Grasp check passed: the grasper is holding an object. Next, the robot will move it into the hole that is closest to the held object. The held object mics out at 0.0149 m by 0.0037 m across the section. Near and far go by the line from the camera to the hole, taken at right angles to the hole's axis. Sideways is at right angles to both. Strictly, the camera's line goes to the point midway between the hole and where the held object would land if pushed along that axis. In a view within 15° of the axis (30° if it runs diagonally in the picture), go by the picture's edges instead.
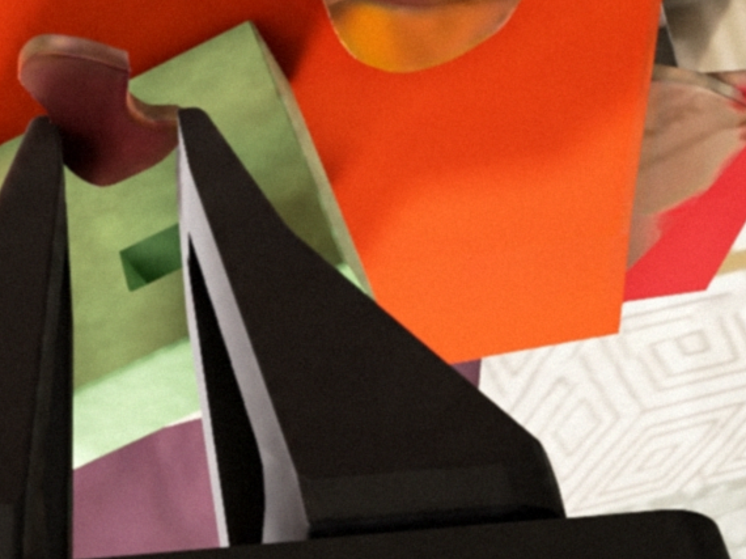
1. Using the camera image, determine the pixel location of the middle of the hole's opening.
(184, 242)

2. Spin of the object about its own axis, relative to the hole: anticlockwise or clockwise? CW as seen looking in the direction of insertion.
Clockwise

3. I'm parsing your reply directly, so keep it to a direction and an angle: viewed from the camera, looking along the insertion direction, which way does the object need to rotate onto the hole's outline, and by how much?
counterclockwise 4°

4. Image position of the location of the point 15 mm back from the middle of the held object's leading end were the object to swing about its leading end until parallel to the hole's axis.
(86, 87)

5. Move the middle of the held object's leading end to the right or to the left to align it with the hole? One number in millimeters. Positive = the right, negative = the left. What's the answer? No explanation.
-2

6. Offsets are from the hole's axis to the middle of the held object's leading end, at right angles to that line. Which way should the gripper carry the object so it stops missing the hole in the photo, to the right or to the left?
It should carry it to the left.

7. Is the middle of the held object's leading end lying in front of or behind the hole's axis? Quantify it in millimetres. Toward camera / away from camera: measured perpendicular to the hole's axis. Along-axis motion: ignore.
7 mm in front

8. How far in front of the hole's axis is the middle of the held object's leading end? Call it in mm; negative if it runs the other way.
7

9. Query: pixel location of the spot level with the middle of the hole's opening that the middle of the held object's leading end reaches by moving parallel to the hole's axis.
(221, 262)

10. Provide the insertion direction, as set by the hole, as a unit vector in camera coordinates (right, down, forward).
[0.38, 0.54, 0.75]

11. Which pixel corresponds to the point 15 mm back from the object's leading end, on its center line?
(73, 80)

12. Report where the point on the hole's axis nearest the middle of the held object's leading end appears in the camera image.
(105, 142)

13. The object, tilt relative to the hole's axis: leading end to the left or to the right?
Right

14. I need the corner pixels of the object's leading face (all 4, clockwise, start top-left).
(100, 174), (185, 129), (188, 149), (102, 194)

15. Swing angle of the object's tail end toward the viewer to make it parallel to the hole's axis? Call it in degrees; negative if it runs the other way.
10

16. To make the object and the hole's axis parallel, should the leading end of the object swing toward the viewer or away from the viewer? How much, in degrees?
10° away

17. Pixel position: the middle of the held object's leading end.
(143, 162)

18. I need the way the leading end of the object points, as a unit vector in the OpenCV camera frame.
[0.49, 0.60, 0.63]

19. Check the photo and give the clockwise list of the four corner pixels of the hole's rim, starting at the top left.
(118, 251), (239, 193), (253, 233), (129, 293)

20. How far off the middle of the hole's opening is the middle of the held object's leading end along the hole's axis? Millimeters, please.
24 mm
